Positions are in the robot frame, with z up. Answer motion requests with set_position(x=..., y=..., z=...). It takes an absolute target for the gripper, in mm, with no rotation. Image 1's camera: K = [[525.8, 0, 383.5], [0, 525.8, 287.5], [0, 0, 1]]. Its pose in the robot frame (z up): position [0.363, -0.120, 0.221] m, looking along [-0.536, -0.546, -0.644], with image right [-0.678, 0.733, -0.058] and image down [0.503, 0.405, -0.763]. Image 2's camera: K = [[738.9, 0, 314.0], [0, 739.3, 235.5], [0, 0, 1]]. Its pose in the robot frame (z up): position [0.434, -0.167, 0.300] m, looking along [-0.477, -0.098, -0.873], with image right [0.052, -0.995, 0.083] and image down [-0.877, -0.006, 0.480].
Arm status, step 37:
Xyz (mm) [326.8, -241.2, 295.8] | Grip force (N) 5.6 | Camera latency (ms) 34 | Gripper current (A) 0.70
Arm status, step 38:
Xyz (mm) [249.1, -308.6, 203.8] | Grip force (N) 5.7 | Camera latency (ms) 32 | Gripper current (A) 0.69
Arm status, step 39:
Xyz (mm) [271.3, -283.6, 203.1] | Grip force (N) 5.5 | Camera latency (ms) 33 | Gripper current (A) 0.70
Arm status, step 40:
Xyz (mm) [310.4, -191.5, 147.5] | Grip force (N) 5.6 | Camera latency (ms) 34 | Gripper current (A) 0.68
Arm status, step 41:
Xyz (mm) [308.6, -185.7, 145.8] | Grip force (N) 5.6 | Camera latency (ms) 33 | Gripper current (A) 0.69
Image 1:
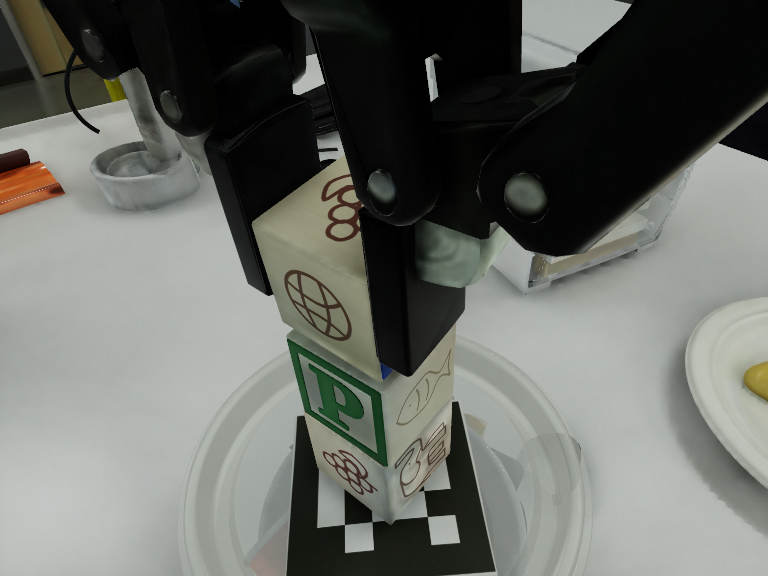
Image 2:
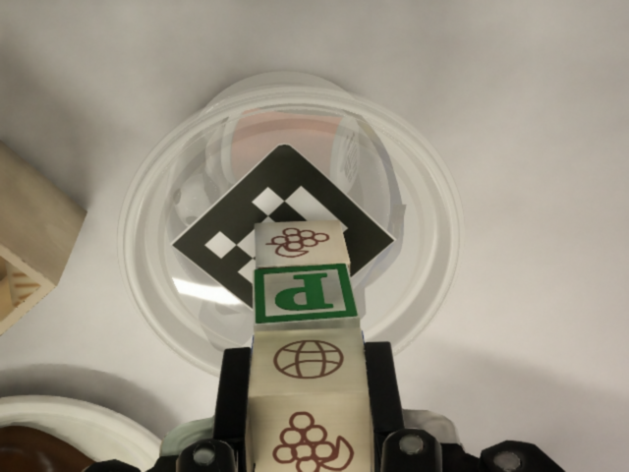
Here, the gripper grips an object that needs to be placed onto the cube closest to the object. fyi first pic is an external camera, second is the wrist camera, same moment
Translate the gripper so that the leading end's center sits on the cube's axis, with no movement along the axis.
set_position(x=308.6, y=-185.9, z=145.8)
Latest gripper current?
0.69 A
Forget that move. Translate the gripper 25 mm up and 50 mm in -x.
set_position(x=258.6, y=-185.7, z=170.8)
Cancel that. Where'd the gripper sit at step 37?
[326.8, -241.2, 295.8]
